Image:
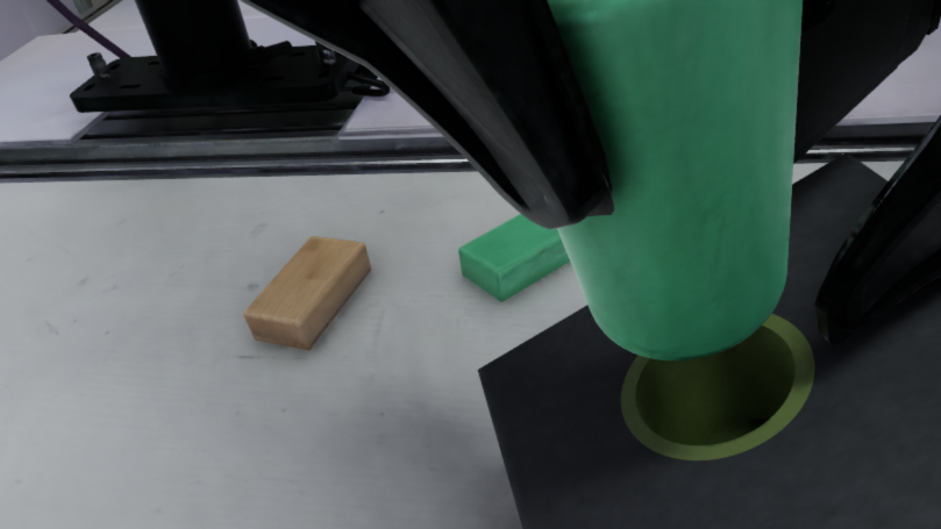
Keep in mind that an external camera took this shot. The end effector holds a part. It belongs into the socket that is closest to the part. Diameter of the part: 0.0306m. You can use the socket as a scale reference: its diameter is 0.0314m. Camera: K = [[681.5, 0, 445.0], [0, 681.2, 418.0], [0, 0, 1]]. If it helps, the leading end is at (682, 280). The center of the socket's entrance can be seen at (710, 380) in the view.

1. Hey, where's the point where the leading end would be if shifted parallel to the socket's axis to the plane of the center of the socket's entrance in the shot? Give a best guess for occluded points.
(737, 400)
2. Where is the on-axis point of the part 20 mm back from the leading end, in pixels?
(668, 199)
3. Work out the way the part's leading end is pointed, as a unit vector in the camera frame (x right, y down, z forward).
[0.39, 0.39, 0.84]
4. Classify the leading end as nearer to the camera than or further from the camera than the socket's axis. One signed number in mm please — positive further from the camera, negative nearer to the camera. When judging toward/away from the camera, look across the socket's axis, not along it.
-7
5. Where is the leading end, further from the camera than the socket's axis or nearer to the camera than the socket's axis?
Nearer
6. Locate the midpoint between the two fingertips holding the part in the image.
(725, 80)
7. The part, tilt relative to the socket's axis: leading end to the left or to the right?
Left
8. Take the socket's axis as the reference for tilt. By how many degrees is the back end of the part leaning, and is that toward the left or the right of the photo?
7.5°, toward the right.
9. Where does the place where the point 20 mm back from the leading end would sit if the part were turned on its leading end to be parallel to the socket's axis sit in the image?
(637, 185)
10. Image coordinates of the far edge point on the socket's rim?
(687, 330)
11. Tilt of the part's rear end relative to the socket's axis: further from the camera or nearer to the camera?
Nearer
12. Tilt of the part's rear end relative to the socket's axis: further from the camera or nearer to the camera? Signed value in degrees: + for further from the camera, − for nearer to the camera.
-15.8
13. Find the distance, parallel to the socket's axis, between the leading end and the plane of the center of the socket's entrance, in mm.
34 mm
